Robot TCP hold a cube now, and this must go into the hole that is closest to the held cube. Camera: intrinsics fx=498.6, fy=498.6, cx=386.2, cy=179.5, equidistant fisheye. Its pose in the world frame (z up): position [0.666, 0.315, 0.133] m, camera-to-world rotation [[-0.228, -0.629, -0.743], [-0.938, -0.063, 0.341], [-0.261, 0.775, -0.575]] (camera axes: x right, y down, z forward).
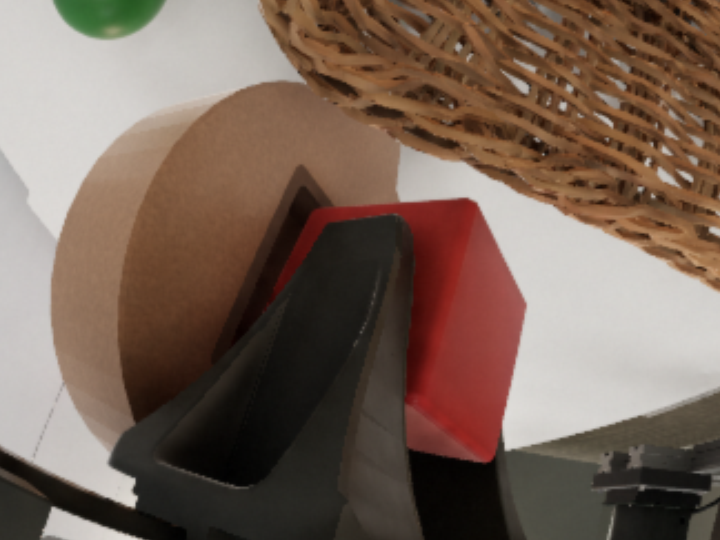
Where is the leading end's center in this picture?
(325, 326)
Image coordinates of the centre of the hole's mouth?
(316, 308)
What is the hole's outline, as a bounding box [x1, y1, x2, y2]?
[226, 181, 377, 418]
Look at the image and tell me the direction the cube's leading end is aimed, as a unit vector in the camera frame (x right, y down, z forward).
[-0.84, 0.09, 0.53]
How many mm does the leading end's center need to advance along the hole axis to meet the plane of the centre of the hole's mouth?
3.9 mm
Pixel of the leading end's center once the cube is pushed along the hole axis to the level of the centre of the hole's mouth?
(314, 325)
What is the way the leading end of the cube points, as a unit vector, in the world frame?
[-0.26, 0.97, -0.01]
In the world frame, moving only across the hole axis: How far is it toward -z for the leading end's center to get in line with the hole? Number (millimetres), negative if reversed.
+4.6
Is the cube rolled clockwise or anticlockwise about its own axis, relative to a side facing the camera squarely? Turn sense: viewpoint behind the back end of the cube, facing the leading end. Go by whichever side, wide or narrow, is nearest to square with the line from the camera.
Clockwise
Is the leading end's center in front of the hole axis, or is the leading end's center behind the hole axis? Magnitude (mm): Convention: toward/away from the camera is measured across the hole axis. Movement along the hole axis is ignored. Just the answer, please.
0.0 mm
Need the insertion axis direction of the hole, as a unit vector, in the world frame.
[-0.18, 0.98, 0.00]
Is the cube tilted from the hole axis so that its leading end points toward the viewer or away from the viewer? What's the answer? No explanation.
Away
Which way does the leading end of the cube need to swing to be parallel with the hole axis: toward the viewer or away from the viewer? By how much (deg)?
5° toward
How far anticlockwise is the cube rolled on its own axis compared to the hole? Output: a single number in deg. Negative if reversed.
-4
